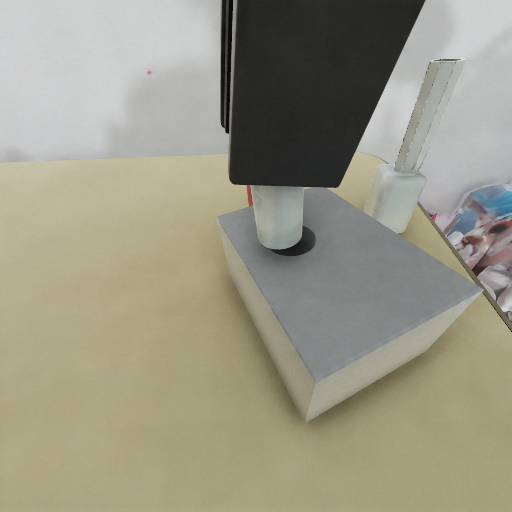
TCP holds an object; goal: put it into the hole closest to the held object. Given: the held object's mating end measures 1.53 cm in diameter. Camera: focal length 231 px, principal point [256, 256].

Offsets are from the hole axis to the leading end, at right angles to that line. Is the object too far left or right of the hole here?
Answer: left
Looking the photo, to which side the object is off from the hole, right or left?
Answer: Left
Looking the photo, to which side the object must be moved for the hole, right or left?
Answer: Right
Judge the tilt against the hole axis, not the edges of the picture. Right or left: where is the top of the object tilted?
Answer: left
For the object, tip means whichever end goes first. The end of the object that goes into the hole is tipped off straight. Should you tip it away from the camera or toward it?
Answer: toward
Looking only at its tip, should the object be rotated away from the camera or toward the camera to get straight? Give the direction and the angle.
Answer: Toward the camera, 3°
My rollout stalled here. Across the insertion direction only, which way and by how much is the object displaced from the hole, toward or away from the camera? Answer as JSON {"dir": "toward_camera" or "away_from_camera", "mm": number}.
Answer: {"dir": "toward_camera", "mm": 3}
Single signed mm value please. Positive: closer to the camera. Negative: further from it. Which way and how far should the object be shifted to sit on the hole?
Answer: -3
